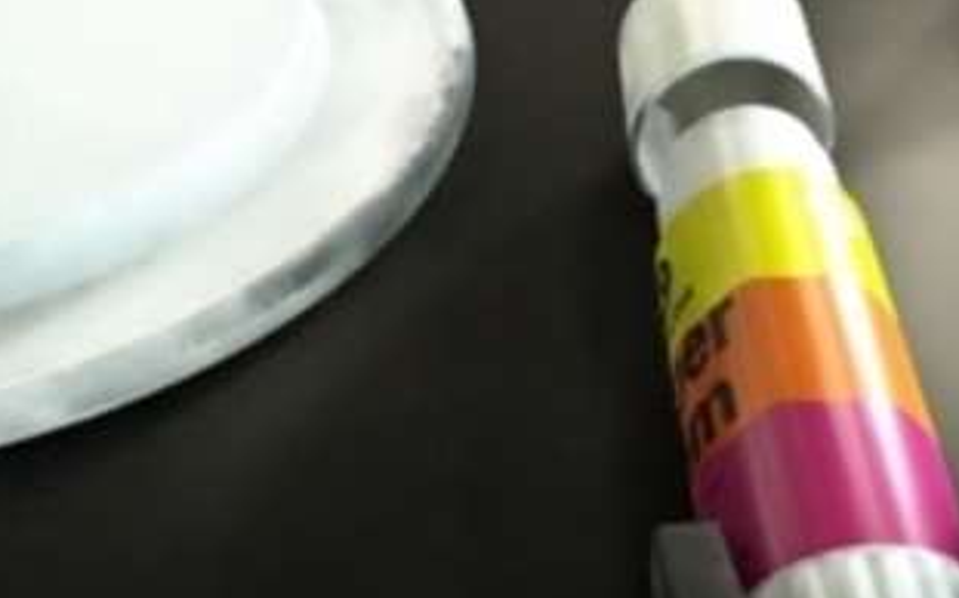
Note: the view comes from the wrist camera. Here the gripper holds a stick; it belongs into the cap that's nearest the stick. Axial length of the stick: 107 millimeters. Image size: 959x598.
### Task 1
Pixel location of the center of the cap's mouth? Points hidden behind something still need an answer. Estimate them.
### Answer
(732, 142)
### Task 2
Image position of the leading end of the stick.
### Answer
(740, 175)
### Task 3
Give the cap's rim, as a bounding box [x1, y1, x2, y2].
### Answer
[637, 57, 826, 220]
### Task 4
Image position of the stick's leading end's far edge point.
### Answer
(754, 240)
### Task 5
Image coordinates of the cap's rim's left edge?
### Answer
(639, 165)
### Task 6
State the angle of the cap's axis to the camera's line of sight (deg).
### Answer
33.8
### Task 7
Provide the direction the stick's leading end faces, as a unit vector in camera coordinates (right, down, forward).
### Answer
[-0.07, -0.72, 0.69]
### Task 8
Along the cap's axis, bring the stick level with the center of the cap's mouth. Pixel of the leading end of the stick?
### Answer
(736, 154)
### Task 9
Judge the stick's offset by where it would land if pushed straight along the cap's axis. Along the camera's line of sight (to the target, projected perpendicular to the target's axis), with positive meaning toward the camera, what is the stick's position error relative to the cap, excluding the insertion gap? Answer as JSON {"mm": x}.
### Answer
{"mm": -2}
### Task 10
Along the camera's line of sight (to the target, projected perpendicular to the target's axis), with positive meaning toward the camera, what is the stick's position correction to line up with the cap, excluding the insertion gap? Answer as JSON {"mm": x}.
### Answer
{"mm": 2}
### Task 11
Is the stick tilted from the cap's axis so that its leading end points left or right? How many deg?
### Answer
1.2° left
